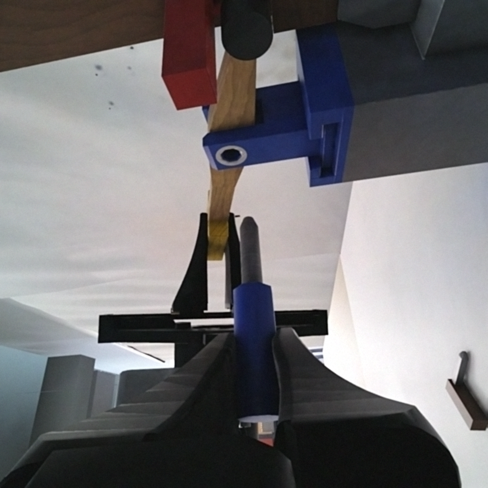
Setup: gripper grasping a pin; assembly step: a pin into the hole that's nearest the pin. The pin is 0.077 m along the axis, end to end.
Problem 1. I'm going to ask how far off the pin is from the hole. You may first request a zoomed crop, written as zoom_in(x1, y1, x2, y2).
zoom_in(140, 100, 370, 330)
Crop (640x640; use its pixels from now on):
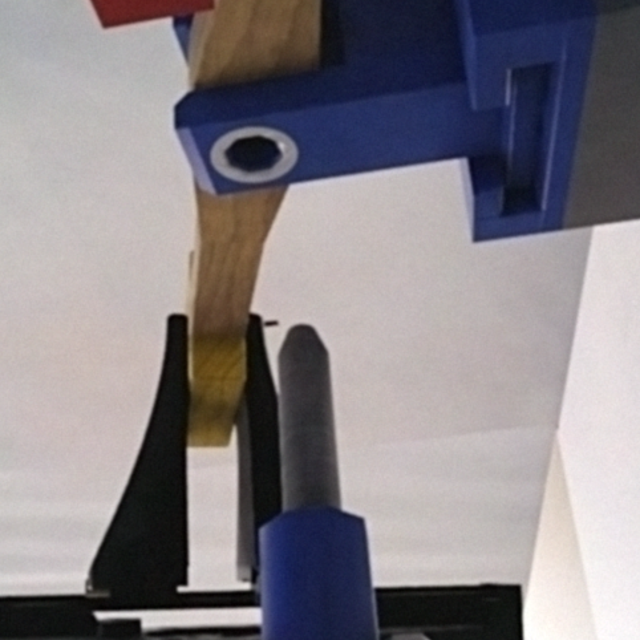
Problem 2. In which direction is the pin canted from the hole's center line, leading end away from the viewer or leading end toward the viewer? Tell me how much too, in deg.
Away, 11 deg
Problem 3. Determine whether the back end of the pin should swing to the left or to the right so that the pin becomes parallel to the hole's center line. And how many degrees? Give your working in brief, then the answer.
Leading end at [301, 331]
30 mm back along its center line: [312, 503]
If it were straight, that would be at [317, 519]
The difference has a component of 4.9 px to the left
At about 7.21 px/mm, that's 4.9 / 7.21 = 0.7 mm
Its back end leans asin(0.7 / 30) = 1° that way, so its leading end points to the right
Answer: Right, 1 deg
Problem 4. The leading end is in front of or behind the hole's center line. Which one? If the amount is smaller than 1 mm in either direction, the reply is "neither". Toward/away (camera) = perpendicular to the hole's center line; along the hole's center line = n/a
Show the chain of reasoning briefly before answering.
Leading end at [301, 331], hole at [253, 155]
Gap along the axis ≈ 36.8 mm
Pushed straight in, it lands at [284, 138]
Its miss has a component of 14.4 px toward the viewer
Scale that way ≈ 3.76 px/mm
Offset = 14.4 / 3.76 = 3.8 mm
Answer: In front
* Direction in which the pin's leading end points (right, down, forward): [-0.04, -0.82, 0.57]
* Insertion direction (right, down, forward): [-0.07, -0.92, 0.40]
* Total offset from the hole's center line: 6.7 mm
